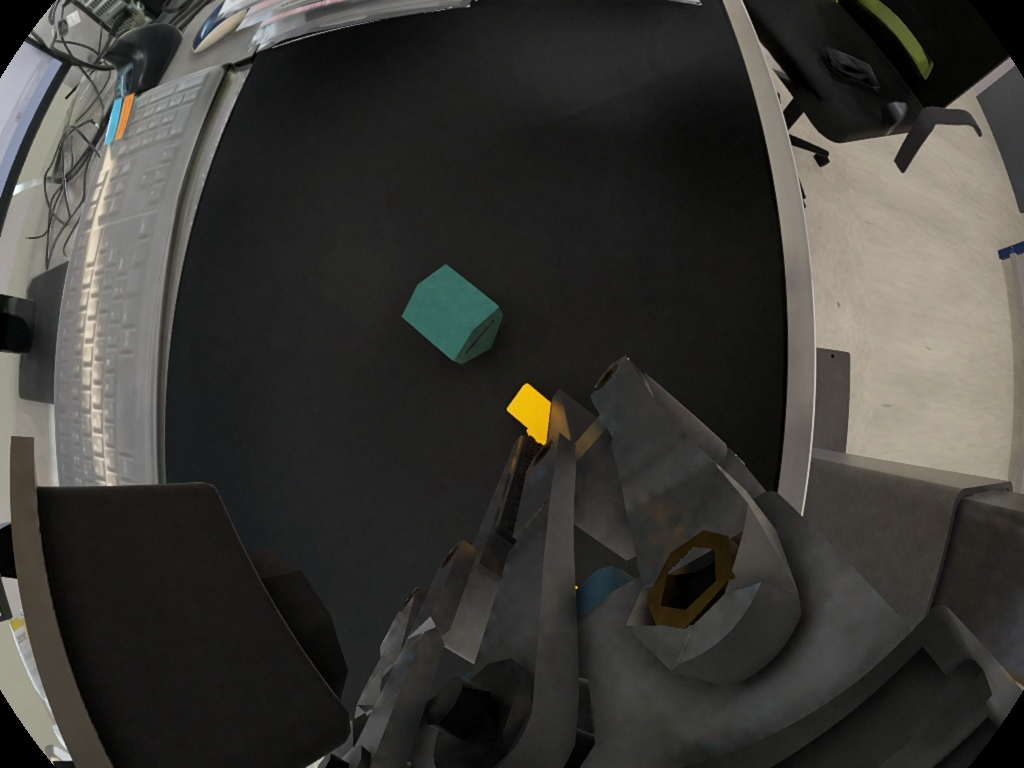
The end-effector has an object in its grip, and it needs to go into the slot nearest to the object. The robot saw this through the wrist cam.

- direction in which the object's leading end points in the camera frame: [-0.76, -0.64, 0.14]
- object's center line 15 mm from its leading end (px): (544, 421)
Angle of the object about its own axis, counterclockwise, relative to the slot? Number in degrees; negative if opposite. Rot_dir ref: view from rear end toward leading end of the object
32
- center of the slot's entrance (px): (479, 336)
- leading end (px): (515, 396)
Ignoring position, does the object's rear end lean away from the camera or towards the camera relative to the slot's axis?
towards
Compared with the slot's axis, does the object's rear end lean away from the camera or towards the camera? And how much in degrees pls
towards, 3 deg
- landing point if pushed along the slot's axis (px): (466, 355)
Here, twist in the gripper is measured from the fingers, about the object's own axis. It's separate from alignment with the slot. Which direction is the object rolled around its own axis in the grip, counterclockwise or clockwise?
counterclockwise
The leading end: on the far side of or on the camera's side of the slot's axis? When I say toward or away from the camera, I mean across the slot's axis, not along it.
far side
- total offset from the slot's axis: 9 mm
